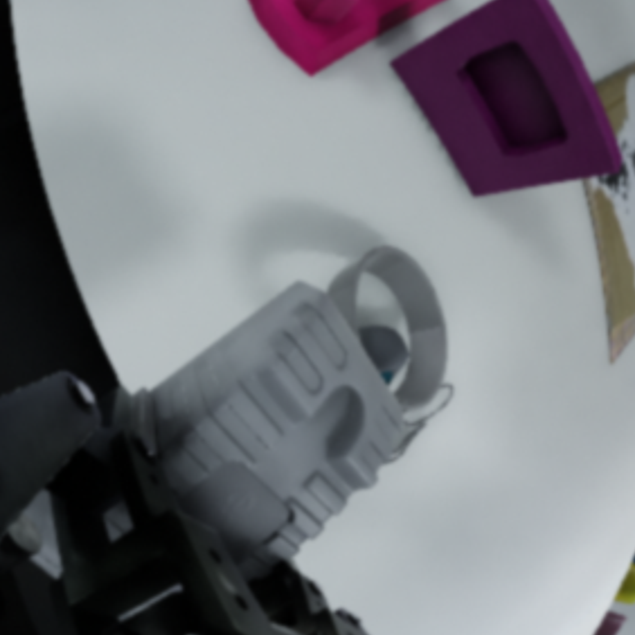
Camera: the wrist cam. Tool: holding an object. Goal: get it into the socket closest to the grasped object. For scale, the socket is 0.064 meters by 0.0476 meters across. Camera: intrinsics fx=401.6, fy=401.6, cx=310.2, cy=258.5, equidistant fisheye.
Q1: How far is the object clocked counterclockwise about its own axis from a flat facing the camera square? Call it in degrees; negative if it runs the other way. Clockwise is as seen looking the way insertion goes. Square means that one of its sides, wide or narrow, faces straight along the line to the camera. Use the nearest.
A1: -29
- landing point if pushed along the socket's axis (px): (529, 130)
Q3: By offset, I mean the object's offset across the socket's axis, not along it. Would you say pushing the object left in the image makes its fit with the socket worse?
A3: No
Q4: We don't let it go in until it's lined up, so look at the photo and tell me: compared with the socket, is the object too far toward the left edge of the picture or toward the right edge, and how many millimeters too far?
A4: Toward the right edge, 16.5 mm
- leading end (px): (356, 347)
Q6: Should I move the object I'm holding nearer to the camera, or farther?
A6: I should move it nearer.
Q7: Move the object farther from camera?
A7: No
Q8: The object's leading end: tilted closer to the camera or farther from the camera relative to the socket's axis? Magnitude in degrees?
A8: 4° closer
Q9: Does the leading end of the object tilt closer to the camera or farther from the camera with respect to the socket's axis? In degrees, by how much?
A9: 4° closer
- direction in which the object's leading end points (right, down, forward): [0.77, -0.58, 0.26]
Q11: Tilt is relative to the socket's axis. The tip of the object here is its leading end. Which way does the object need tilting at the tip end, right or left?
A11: Left
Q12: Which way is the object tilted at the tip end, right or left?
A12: Right
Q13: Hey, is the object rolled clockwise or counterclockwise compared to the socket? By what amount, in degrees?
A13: 1° counterclockwise
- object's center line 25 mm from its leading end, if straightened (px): (307, 401)
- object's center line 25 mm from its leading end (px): (300, 394)
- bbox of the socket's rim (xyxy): [458, 42, 565, 155]
